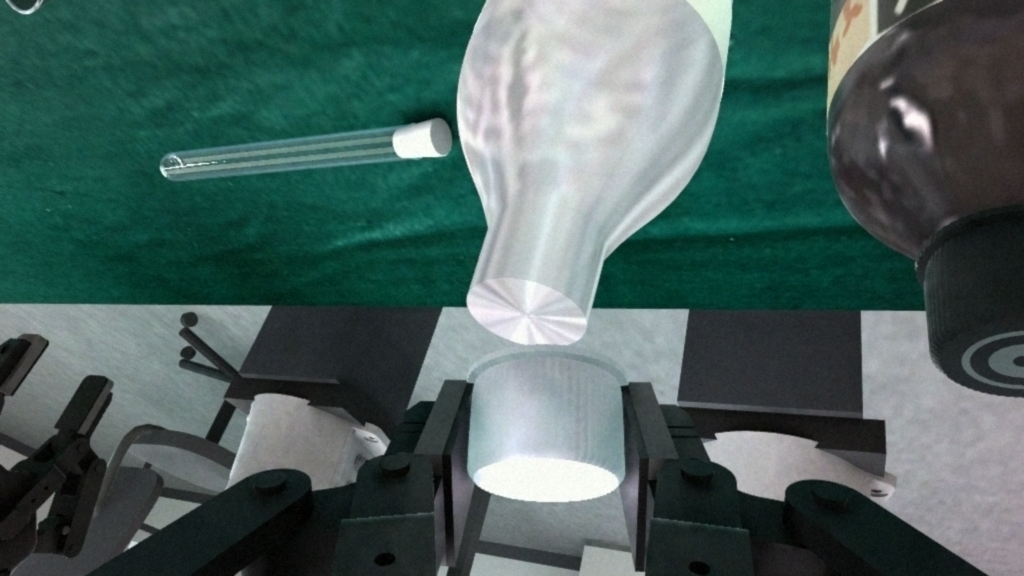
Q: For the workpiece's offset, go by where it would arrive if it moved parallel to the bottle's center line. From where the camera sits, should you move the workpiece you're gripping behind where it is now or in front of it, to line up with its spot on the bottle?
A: In front
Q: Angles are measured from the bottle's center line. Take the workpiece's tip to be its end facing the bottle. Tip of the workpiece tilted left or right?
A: Left
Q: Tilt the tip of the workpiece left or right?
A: Right
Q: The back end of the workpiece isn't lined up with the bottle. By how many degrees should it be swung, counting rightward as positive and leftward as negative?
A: -12°
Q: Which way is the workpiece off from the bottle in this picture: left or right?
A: right
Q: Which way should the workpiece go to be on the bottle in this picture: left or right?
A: left
